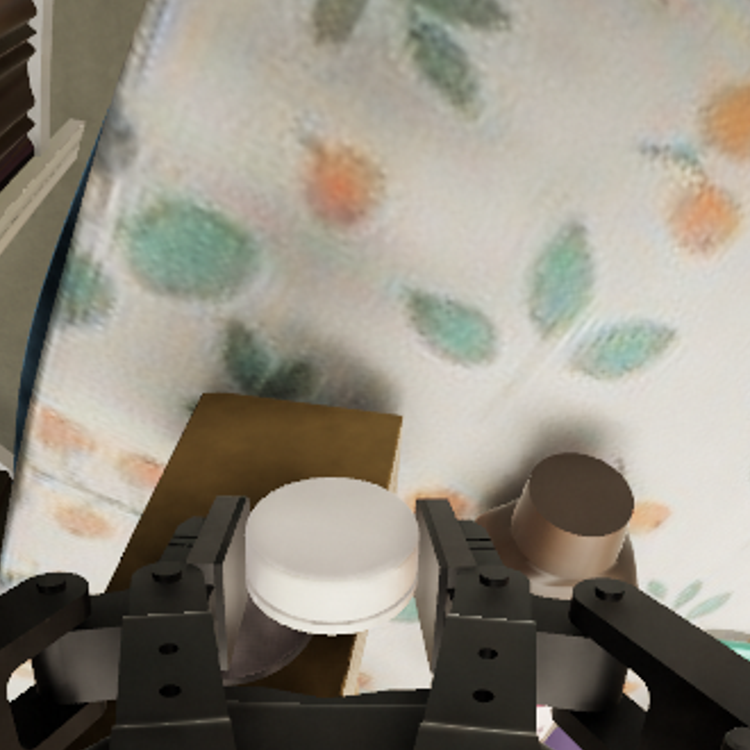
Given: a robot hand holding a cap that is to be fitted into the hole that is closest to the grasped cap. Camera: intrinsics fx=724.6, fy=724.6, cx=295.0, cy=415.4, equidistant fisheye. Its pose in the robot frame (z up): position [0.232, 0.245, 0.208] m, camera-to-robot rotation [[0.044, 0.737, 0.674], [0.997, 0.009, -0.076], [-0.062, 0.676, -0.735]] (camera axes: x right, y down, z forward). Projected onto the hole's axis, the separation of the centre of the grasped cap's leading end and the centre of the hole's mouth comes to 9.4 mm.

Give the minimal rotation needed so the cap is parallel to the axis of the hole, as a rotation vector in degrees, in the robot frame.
[0, 14, 0]

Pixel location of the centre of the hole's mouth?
(227, 602)

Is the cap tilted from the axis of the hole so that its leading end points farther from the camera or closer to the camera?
closer

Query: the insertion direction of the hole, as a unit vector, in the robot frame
[1.00, 0.00, 0.00]

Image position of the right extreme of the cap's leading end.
(415, 566)

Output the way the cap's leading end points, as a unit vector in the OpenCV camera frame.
[0.02, 0.88, 0.48]

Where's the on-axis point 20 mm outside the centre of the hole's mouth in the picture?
(216, 550)

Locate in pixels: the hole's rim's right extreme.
(313, 592)

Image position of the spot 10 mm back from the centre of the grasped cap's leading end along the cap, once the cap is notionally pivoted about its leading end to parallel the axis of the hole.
(331, 546)

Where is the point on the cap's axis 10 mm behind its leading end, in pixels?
(332, 538)

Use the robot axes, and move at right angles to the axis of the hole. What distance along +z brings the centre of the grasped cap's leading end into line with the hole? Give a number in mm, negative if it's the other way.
2.1

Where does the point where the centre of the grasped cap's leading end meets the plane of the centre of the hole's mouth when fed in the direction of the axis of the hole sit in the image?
(331, 597)

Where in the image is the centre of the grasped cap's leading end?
(331, 574)
